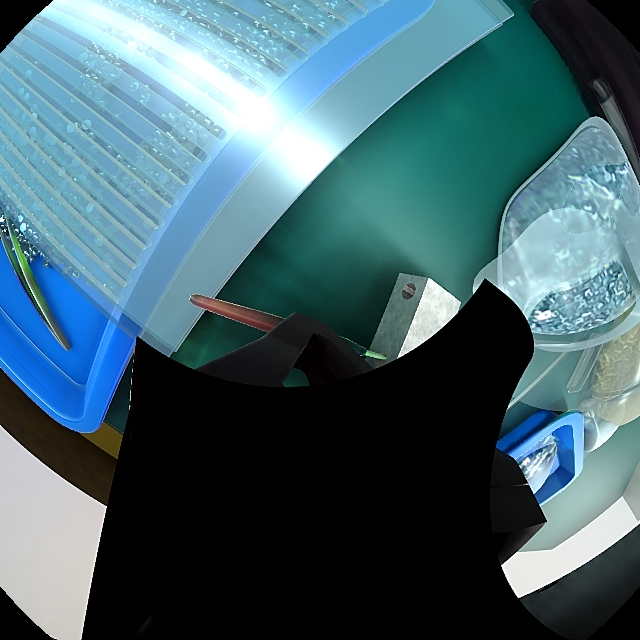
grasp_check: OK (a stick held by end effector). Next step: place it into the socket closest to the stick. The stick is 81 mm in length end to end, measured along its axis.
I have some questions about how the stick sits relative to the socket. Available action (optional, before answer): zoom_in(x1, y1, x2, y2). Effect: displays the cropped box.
zoom_in(340, 290, 440, 390)
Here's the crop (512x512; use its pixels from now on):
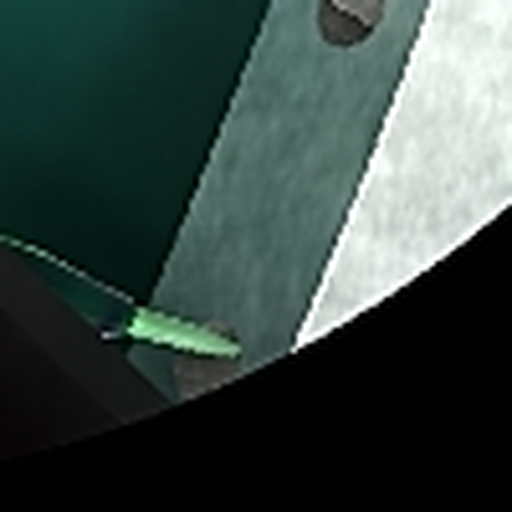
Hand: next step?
Tilt the stick's tail end 2.6° towards the camera, pivoting on its leading end. Move the stick 1.9 mm down in the image and 4.8 mm away from the camera. Then push it straight in.
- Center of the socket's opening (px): [207, 364]
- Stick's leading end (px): [234, 349]
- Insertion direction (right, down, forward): [0.79, 0.29, 0.54]
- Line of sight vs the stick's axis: 44.6°
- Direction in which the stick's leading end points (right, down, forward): [0.81, 0.28, 0.51]
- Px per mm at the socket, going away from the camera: 8.4
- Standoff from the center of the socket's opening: 2.5 mm
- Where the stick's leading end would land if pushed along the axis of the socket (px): [253, 355]
